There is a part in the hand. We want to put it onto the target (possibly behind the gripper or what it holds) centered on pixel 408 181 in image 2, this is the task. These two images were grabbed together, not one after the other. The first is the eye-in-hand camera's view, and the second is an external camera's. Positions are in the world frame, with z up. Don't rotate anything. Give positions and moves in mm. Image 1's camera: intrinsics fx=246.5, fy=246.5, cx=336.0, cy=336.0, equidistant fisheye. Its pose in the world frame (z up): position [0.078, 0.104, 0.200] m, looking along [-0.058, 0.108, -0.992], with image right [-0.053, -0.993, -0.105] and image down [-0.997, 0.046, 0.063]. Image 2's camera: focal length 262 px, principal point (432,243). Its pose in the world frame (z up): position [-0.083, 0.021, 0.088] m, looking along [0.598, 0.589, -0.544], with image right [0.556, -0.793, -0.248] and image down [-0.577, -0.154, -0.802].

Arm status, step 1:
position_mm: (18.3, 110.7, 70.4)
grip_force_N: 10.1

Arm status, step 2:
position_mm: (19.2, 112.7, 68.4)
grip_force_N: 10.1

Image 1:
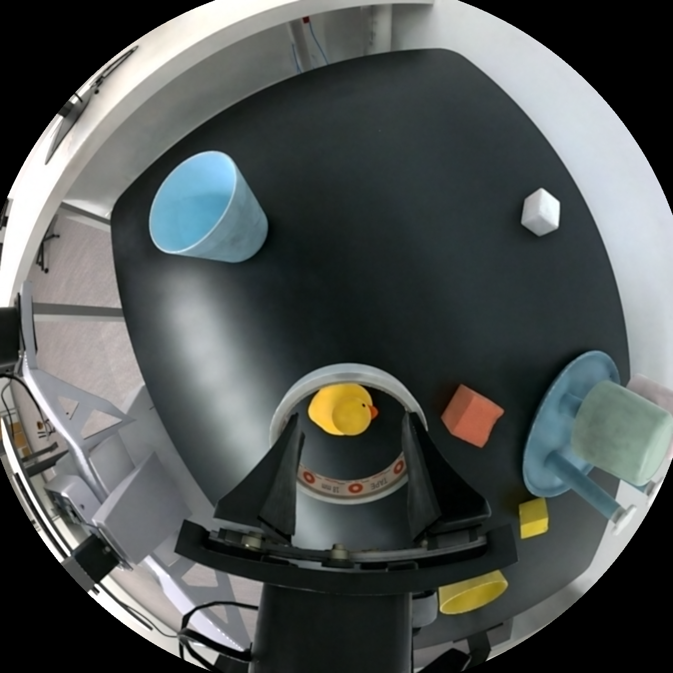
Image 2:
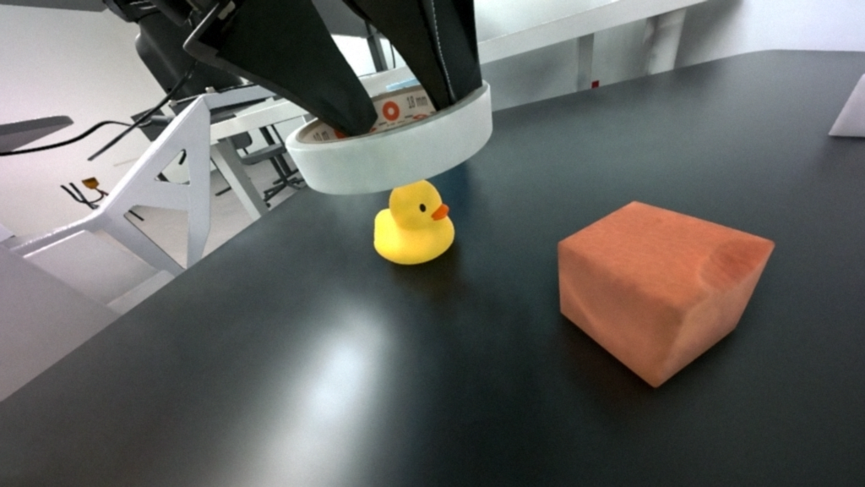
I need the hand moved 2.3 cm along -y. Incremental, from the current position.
(0.0, -23.0, 0.0)
